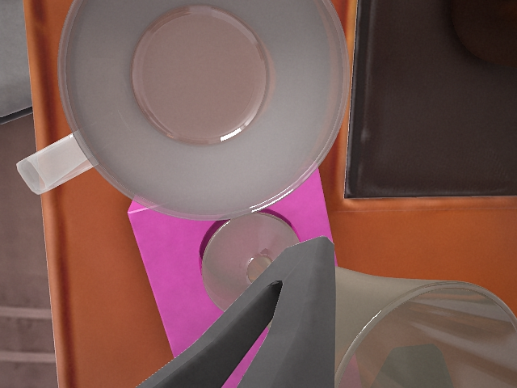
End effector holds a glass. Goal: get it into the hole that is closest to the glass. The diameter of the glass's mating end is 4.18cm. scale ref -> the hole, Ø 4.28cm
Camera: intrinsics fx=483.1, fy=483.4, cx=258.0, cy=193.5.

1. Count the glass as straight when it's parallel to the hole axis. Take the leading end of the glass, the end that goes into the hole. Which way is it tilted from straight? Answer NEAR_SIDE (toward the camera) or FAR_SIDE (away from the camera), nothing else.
FAR_SIDE
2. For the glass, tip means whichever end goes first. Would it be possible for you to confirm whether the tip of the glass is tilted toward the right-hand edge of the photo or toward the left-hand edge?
It is tilted toward the left-hand edge.
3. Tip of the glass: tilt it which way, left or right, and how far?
15° to the right
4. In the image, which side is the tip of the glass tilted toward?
Left
